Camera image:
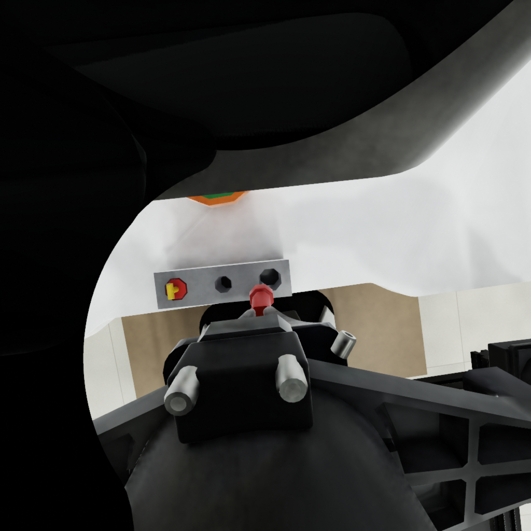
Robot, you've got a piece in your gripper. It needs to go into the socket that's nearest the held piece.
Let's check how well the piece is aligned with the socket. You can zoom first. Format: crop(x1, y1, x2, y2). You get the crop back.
crop(220, 240, 320, 340)
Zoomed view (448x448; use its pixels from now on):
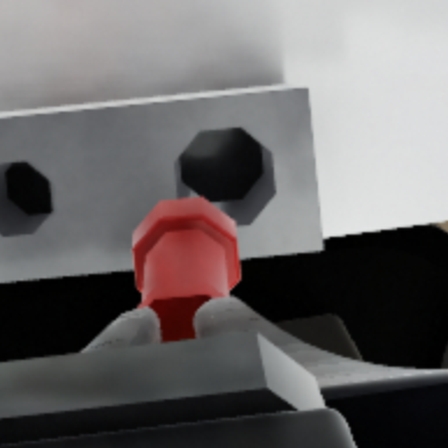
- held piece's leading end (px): [186, 243]
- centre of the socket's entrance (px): [225, 178]
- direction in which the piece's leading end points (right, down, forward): [-0.02, -0.28, 0.96]
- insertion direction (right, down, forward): [0.00, -0.05, 1.00]
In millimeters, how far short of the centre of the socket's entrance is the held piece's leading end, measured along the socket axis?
Can't tell exactly from nearly end-on: probably 11 to 33 mm. A look from the side would help.
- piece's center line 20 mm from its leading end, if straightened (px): [184, 265]
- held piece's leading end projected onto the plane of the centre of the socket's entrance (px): [188, 220]
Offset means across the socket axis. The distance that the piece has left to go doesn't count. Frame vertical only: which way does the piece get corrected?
Toward the top
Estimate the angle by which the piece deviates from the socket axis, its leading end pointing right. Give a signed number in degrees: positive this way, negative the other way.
-1
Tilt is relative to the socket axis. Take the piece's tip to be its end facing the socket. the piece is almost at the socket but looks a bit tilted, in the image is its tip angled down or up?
its tip is angled up.
